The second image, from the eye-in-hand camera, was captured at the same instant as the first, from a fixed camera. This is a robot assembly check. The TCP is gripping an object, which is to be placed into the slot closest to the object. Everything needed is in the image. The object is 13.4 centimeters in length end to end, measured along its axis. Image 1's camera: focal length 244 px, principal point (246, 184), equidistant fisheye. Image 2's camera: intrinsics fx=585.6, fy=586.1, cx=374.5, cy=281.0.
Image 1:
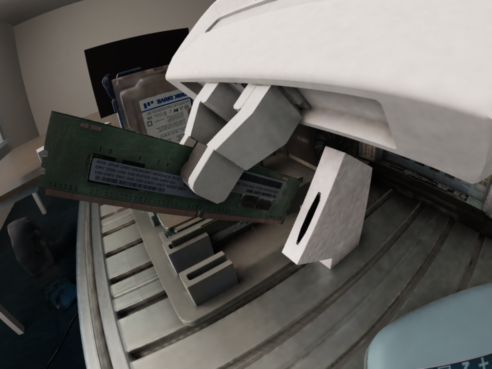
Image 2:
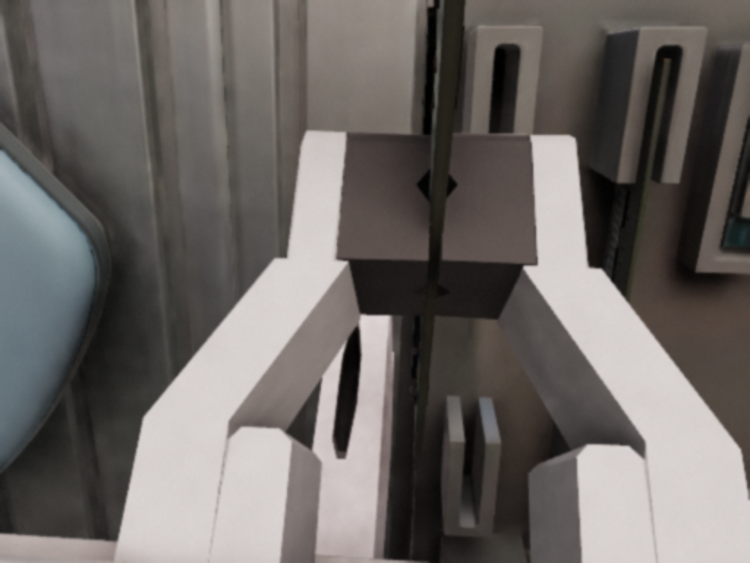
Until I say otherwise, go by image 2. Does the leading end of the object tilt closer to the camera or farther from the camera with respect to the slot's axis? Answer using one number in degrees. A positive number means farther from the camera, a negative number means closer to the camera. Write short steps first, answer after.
If it were straight, the object would be seen about 27° from end-on
It's seen about 25° from end-on
Its back end leans 27 - 25 = 2° closer to the camera, so its leading end points farther from the camera
=> 2
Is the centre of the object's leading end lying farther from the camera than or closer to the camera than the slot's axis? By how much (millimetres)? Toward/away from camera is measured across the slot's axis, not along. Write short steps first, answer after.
Image 2: leading end at (418, 401), slot at (348, 384)
Image 1: leading end at (291, 202), slot at (308, 219)
Let g be the gap along the axis, d the offset away from image 2's camera, and s the offset to the right in image 2
s ≈ 15.4 mm
In image 2 it looks -5.8 mm out along the axis: 0.47 g + 0.87 d - 0.11 s = -5.8
In image 1 it looks -10.0 mm across the axis (down is positive): 0.94 d - 0.33 s = -10.0
Solving: g = 0.9 mm, d = -5.2 mm
=> 5.2 mm closer
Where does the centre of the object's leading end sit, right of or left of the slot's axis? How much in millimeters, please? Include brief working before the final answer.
Leading end at (418, 401), slot at (348, 384)
Gap along the axis ≈ 1.0 mm
Pushed straight in, it lands at (418, 403)
Its miss has a component of 68.5 px right
Scale that way ≈ 4.45 px/mm
Offset = 68.5 / 4.45 = 15.4 mm
=> 15.4 mm right
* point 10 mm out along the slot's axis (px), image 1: (298, 218)
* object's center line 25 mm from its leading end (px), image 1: (263, 197)
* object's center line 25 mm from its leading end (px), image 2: (422, 344)
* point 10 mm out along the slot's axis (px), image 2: (345, 362)
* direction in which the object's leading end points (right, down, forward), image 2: [0.03, 0.59, 0.81]
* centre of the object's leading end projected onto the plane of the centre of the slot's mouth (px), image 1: (292, 202)
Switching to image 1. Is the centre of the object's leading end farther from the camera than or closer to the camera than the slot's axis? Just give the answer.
farther
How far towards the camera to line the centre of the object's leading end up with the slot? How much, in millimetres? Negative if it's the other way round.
13.4
